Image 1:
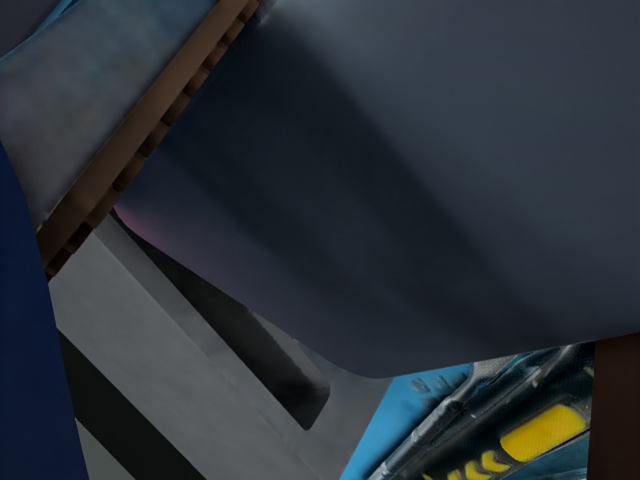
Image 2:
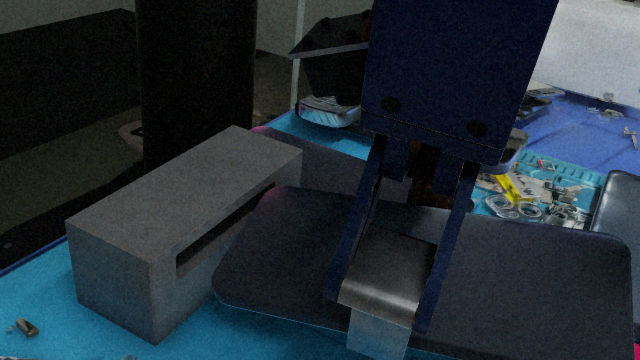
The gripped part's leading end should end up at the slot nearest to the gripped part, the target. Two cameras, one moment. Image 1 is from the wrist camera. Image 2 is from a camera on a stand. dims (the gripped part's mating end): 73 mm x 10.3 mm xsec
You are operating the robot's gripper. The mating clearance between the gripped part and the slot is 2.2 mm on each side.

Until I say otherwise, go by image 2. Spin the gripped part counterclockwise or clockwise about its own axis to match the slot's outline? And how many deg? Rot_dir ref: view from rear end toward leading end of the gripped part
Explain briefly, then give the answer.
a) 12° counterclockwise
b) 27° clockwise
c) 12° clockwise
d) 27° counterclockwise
Across its leading end, its midline runs from (210, 286) to (268, 195)
Matched to the slot, that would run from (207, 275) to (269, 205)
So it's rolled about 12° counterclockwise
Final answer: c
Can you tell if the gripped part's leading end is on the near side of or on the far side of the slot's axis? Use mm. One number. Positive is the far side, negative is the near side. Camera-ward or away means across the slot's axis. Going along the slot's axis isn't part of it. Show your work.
Image 2: leading end at (241, 237), slot at (230, 226)
Image 1: leading end at (249, 286), slot at (222, 297)
Let g be the gap along the axis, d the offset away from image 2's camera, and s the offset downward in image 2
s ≈ 2.7 mm
In image 2 it looks 6.8 mm out along the axis: 0.88 g + 0.48 d = 6.8
In image 1 it looks -0.4 mm across the axis (down is positive): -0.96 d + 0.29 s = -0.4
Solving: g = 7.1 mm, d = 1.2 mm
Final answer: +1.2
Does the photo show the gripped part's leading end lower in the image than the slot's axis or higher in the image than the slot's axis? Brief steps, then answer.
Leading end at (241, 237), slot at (230, 226)
Gap along the axis ≈ 7.1 mm
Pushed straight in, it lands at (229, 232)
Its miss has a component of 5.7 px toward the bottom of the picture
Scale that way ≈ 2.09 px/mm
Offset = 5.7 / 2.09 = 2.7 mm
Final answer: lower
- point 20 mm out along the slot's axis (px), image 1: (274, 279)
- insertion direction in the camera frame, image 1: [-0.65, 0.26, 0.71]
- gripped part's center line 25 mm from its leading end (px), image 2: (289, 246)
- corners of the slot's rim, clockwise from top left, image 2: (175, 255), (275, 180), (274, 203), (176, 282)
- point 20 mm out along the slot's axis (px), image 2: (265, 241)
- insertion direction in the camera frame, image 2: [-0.87, -0.32, 0.38]
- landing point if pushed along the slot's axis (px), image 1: (231, 293)
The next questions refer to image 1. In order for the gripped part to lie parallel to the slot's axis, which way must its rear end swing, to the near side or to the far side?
far side
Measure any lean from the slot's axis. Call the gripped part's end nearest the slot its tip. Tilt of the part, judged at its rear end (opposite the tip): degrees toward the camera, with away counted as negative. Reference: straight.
11°
